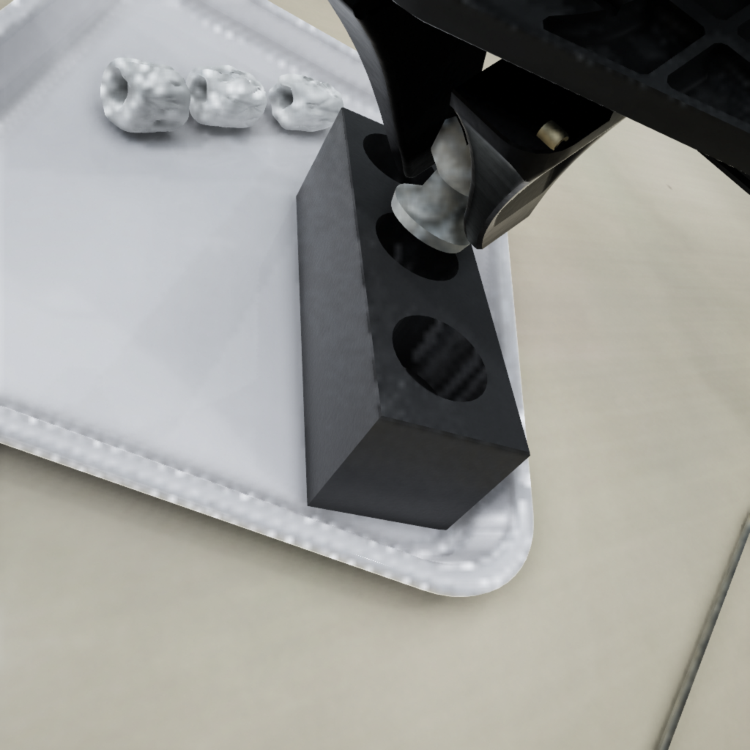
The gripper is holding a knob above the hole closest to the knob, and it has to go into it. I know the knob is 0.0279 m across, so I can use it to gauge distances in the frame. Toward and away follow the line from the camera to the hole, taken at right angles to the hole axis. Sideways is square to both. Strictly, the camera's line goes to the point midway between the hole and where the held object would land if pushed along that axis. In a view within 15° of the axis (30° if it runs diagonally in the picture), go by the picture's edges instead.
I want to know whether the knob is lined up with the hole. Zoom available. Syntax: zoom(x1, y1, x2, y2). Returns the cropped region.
zoom(330, 120, 540, 330)
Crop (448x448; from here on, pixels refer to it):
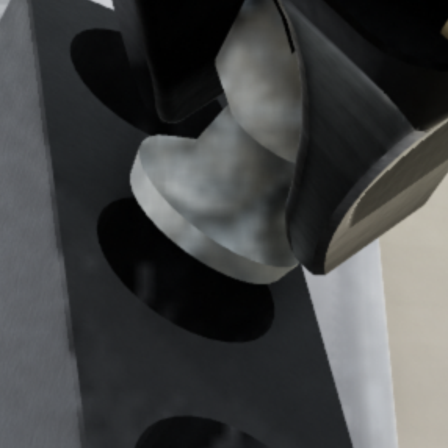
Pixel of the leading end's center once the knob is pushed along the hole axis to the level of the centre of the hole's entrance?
[195, 240]
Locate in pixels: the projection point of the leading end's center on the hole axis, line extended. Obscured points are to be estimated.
[200, 249]
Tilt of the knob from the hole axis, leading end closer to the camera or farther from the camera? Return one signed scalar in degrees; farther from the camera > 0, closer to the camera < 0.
-6
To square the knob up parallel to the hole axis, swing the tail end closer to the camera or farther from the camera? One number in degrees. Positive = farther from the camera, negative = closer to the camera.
-6
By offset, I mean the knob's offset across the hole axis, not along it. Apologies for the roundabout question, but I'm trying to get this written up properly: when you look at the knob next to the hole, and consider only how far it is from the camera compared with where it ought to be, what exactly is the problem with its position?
It's too far from the camera
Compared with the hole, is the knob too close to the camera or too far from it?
Too far
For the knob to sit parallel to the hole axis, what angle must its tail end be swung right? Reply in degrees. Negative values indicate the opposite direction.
-1
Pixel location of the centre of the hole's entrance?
[187, 267]
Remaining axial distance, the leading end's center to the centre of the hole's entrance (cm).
0.36 cm
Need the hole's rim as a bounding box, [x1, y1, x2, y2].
[96, 197, 274, 342]
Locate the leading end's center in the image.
[208, 221]
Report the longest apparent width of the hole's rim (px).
204 px
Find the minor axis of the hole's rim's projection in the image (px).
103 px
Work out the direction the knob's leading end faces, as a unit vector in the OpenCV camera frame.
[-0.51, 0.65, 0.56]
